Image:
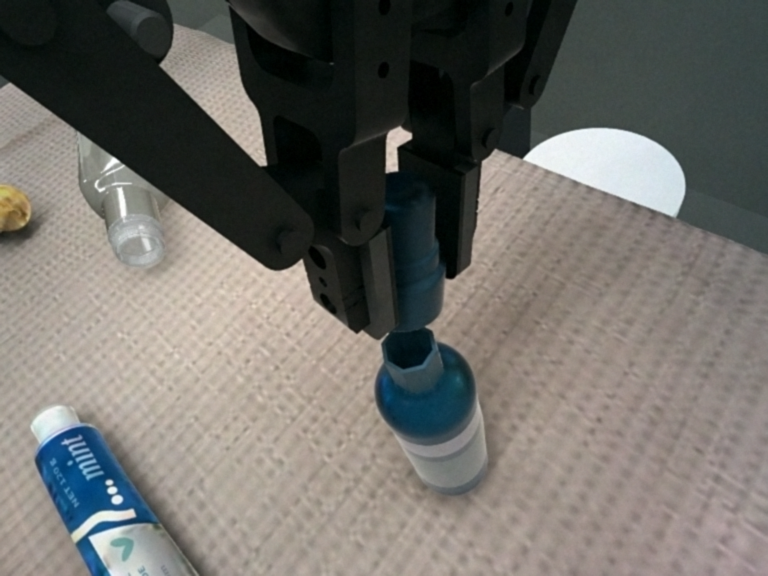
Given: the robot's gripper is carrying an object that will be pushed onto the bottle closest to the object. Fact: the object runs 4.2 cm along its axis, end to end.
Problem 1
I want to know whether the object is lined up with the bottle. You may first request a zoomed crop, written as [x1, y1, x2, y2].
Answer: [280, 140, 600, 460]
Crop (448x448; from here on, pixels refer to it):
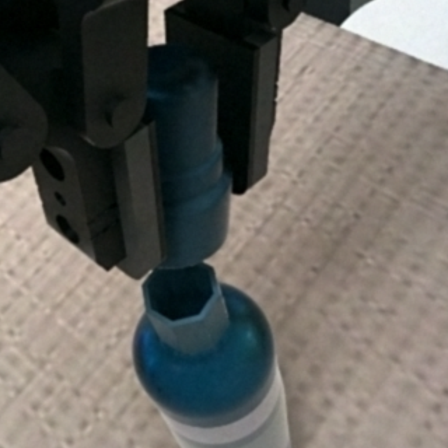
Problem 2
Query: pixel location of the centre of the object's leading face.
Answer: (171, 228)
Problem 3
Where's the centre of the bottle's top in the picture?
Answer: (180, 289)
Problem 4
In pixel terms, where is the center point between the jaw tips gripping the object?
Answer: (168, 183)
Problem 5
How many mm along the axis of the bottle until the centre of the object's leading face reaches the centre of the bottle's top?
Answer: 17.7 mm
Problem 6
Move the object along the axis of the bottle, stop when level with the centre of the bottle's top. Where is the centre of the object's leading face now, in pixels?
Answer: (185, 267)
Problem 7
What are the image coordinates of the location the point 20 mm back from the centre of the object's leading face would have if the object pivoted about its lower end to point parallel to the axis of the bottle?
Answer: (152, 174)
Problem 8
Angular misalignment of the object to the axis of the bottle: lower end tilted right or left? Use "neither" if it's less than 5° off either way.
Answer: left
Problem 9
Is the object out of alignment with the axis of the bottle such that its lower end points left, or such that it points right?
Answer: left
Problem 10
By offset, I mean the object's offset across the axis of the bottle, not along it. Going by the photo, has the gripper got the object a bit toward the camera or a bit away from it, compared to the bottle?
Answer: A bit away from the camera, 5.1 mm.
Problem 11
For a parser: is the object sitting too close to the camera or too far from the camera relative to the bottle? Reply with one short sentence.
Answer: It is too far from the camera.
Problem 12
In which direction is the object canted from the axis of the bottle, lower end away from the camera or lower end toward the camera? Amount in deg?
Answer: 7° toward
